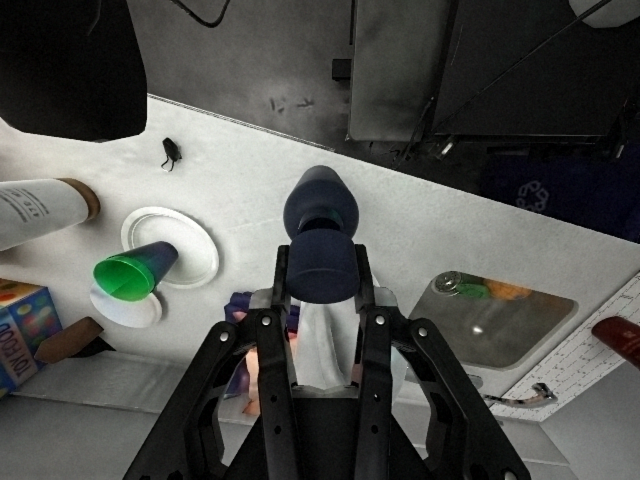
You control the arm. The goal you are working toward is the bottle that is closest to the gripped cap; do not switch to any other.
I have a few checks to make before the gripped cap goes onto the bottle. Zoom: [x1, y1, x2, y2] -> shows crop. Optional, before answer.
[250, 190, 380, 320]
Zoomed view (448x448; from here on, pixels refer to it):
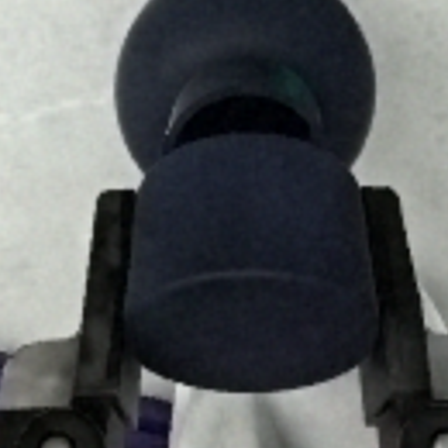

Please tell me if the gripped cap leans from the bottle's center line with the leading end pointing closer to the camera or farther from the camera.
closer
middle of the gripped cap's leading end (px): (249, 206)
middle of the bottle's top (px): (246, 167)
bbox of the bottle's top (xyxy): [160, 84, 332, 241]
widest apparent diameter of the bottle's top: 172 px
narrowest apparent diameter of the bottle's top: 155 px
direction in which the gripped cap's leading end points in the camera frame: [0.00, -0.76, 0.65]
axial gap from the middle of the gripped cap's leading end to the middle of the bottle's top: 17.9 mm
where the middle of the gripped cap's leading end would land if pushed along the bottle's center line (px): (248, 167)
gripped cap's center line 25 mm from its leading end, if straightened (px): (251, 281)
